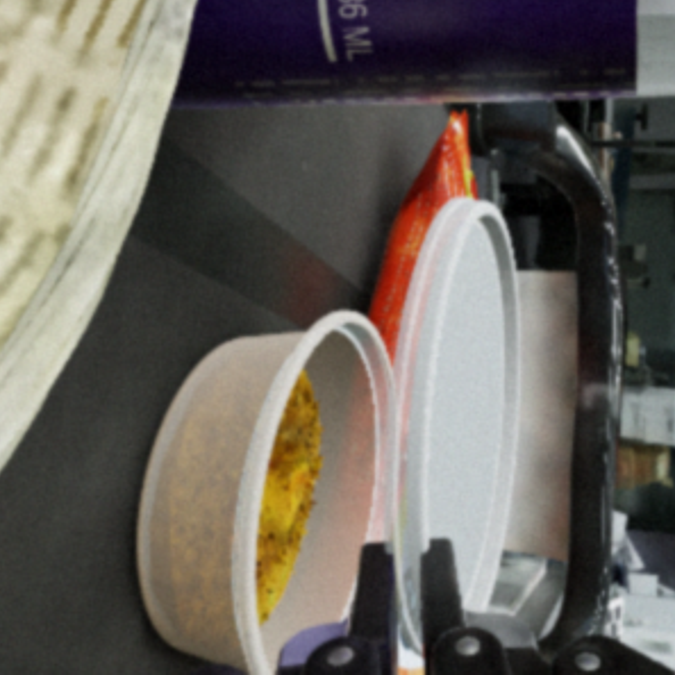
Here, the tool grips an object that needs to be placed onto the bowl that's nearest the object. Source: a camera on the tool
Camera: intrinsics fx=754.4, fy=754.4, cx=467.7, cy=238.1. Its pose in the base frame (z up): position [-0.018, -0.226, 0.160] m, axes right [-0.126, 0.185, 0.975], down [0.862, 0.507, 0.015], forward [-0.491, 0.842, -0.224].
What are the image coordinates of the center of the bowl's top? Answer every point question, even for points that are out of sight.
[342, 496]

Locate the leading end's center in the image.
[457, 412]

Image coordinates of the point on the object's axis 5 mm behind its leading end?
[474, 414]

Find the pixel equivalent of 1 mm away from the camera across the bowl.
1.1

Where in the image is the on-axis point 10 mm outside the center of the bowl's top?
[371, 499]

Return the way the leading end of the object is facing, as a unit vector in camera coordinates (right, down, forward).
[-0.97, -0.02, 0.23]

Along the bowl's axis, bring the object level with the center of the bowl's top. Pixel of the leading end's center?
[320, 403]

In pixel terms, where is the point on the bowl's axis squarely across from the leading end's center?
[469, 508]

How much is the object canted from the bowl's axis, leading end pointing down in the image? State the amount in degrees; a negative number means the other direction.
-0.5

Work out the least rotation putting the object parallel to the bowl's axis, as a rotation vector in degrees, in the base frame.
[0, -1, 0]

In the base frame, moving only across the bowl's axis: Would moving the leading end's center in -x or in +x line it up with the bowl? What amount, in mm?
+x, 20.0 mm

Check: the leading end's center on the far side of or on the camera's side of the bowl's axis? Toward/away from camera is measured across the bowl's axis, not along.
camera's side

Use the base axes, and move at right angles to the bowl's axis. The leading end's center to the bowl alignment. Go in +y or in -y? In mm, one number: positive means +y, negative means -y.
32.1

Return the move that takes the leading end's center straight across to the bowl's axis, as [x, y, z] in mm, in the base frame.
[20.0, 32.1, 0.0]
